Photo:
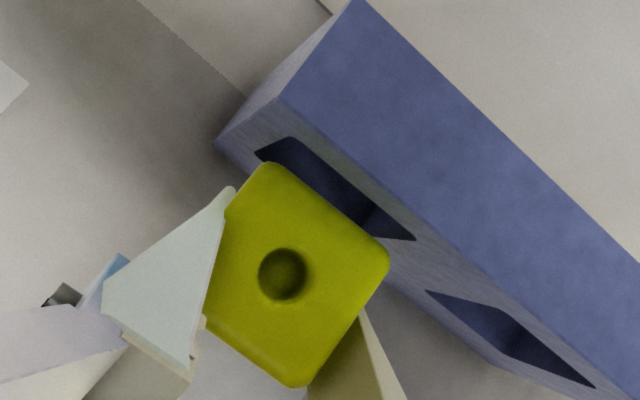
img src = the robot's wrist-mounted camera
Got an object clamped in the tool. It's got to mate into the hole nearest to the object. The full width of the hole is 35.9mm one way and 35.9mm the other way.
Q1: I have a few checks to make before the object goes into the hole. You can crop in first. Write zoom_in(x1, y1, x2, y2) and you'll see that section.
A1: zoom_in(120, 60, 460, 400)
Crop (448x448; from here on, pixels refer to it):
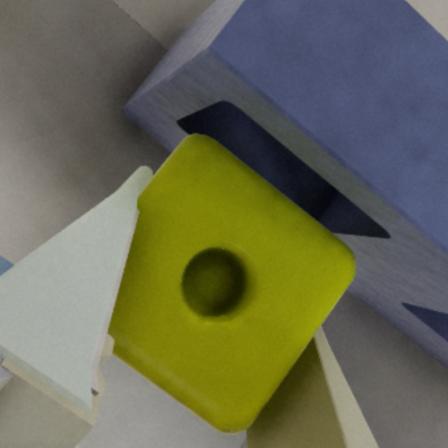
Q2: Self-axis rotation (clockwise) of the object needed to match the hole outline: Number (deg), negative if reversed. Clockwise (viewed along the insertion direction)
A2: +8
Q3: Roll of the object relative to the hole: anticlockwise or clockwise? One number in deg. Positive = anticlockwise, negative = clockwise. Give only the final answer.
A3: +8
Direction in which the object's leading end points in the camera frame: [0.59, -0.78, 0.19]
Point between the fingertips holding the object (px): (197, 266)
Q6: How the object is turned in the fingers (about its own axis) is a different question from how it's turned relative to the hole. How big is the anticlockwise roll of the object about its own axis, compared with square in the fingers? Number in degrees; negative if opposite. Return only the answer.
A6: +8
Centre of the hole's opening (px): (274, 175)
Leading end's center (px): (262, 198)
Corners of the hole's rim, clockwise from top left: (173, 121), (227, 98), (397, 239), (308, 230)
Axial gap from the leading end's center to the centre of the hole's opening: 4.8 mm
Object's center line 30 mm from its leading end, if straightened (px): (160, 341)
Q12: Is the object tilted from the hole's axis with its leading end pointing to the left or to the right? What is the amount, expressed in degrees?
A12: Right, 2°
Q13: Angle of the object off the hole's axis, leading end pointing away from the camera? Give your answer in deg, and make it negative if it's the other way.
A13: -1
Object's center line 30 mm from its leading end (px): (157, 338)
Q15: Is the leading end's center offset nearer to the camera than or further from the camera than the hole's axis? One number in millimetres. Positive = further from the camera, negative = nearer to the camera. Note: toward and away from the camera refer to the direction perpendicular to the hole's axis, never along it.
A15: +0.2
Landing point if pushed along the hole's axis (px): (277, 177)
